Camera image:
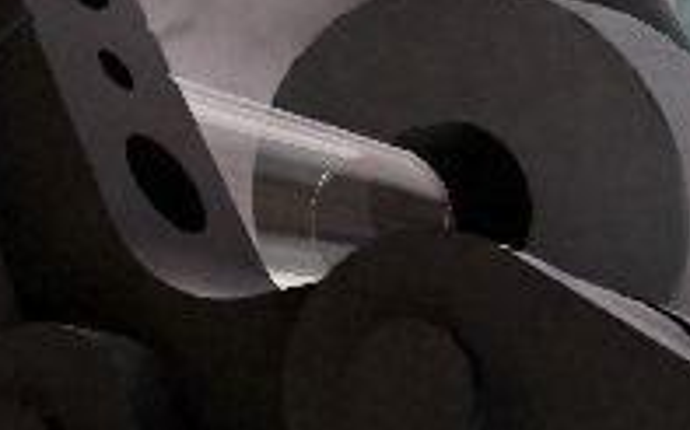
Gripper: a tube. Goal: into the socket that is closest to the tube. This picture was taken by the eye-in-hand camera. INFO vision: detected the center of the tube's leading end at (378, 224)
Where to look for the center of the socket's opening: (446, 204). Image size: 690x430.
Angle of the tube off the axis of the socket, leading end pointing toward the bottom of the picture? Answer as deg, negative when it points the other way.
8

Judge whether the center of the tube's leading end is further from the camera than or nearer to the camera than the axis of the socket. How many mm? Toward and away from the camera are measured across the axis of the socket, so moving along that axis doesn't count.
5.6 mm further

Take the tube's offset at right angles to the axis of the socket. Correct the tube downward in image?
No

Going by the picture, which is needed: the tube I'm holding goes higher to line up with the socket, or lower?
higher

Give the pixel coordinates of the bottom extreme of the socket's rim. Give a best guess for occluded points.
(461, 292)

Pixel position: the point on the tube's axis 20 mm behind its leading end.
(303, 209)

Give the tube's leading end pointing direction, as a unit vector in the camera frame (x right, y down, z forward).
[0.58, 0.24, 0.78]

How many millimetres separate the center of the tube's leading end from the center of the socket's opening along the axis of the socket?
8.5 mm

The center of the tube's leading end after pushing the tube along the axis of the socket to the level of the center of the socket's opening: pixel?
(407, 221)

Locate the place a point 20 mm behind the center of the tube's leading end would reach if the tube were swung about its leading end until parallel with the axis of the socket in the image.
(299, 234)

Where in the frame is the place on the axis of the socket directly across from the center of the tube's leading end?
(418, 207)
